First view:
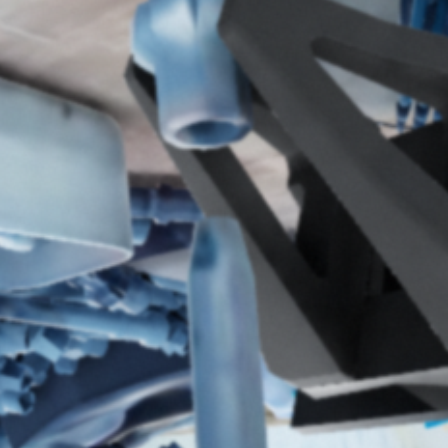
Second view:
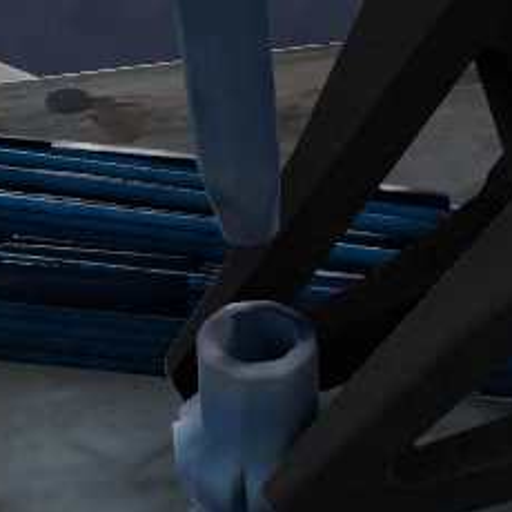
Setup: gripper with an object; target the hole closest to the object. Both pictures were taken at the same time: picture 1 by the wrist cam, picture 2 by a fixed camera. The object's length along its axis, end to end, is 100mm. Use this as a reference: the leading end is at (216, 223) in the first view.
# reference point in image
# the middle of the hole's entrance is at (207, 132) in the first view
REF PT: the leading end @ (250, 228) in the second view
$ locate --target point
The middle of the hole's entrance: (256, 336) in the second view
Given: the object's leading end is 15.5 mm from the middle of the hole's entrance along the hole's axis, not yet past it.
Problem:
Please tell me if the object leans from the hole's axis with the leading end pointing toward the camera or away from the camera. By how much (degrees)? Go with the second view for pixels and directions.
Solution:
Away, 0.3 deg

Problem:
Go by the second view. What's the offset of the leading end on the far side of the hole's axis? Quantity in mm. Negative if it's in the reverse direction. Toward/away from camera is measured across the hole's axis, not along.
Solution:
0.1

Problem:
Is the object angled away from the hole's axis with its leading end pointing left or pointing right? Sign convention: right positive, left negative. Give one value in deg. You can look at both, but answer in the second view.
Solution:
3.9

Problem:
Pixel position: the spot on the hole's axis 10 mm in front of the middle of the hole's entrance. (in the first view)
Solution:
(213, 191)

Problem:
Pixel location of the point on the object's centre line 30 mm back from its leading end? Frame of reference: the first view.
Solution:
(229, 416)

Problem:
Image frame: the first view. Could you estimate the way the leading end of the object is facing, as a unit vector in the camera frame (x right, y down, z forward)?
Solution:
[-0.07, -0.97, 0.21]

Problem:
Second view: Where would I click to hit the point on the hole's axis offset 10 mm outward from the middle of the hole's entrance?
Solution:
(255, 268)

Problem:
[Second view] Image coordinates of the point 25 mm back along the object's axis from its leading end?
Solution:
(228, 26)

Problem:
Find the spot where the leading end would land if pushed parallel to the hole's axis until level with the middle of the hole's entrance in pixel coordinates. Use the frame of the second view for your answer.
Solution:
(253, 335)

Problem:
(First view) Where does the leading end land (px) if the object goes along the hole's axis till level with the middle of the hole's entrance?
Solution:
(207, 131)

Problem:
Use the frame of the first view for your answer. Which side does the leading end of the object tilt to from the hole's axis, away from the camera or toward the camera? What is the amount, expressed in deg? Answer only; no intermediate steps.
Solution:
Away, 3.7 deg

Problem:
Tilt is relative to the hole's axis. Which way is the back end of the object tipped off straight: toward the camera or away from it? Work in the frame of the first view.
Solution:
The back end is tipped toward the camera.

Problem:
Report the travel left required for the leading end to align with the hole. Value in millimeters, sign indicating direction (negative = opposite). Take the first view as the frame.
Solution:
0.0
